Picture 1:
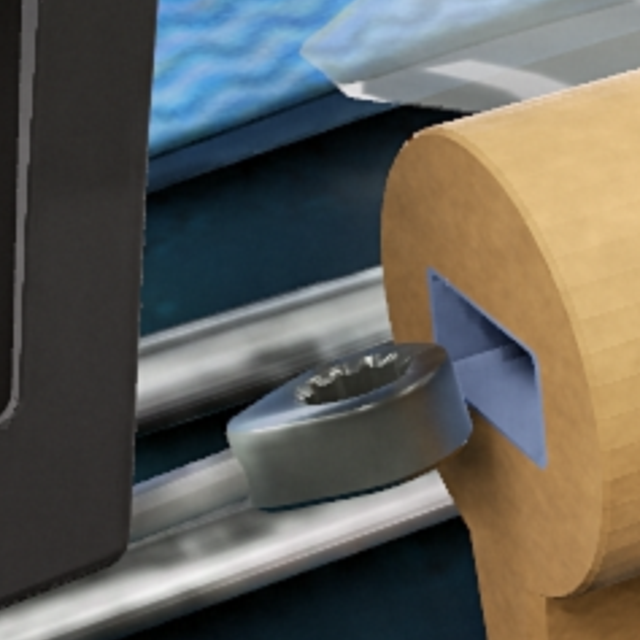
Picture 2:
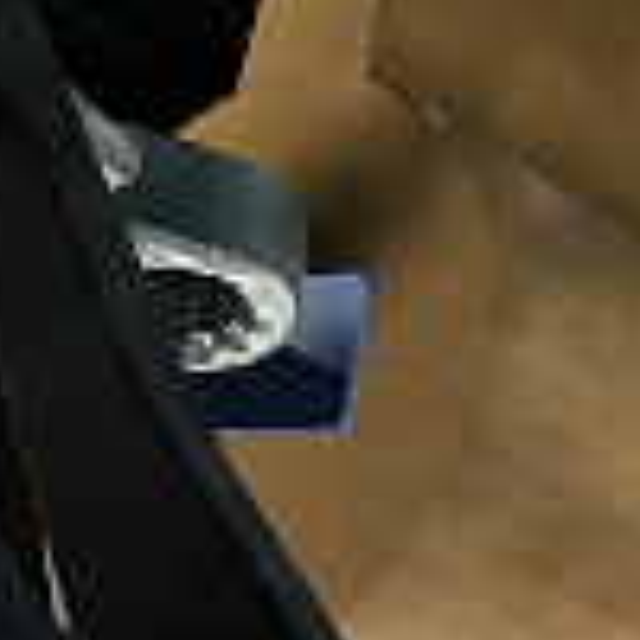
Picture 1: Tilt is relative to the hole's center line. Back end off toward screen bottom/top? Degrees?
Toward screen bottom, 4°
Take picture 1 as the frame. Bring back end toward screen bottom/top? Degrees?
Toward screen top, 4°
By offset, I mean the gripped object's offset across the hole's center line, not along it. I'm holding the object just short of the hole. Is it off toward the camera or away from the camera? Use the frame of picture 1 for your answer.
It's off away from the camera.
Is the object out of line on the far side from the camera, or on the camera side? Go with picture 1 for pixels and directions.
On the far side from the camera, 2.1 mm.
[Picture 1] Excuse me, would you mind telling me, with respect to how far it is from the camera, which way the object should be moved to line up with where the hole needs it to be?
Nearer the camera
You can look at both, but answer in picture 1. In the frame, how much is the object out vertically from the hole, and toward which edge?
0.8 mm, toward the bottom edge
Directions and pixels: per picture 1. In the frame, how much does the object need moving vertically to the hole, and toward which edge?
0.8 mm, toward the top edge
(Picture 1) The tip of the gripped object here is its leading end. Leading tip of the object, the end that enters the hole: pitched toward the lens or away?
Toward the lens
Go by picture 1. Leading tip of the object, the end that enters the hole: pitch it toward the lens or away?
Away
